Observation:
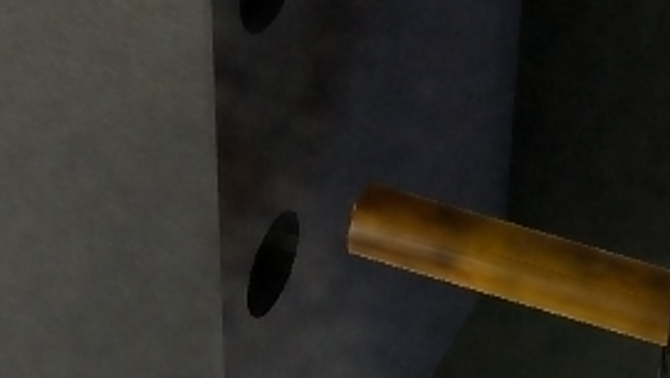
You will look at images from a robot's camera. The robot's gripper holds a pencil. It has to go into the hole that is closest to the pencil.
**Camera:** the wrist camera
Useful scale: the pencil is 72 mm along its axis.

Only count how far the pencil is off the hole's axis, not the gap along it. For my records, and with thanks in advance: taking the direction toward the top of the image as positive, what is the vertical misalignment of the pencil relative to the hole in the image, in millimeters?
+6.1 mm
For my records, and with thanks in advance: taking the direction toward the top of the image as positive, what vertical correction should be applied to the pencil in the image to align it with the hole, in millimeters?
-6.1 mm
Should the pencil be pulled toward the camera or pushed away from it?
pushed
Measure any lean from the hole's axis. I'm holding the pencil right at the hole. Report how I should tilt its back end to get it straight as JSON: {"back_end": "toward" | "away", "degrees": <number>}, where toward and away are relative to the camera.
{"back_end": "toward", "degrees": 7}
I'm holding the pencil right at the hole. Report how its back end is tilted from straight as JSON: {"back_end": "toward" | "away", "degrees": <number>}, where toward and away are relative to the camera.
{"back_end": "away", "degrees": 7}
